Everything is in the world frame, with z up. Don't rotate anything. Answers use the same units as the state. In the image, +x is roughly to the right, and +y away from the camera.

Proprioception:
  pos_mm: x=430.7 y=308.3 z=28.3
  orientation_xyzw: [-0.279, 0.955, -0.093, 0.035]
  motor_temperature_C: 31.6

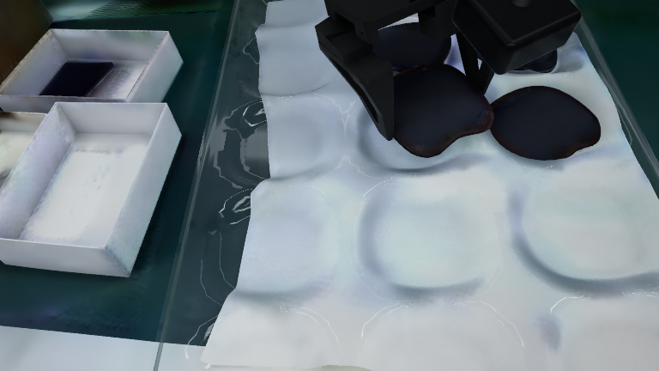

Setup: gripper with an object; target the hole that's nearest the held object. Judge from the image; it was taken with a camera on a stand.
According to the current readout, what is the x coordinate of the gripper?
430.7
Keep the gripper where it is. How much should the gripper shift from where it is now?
x=0.0 y=0.0 z=0.0
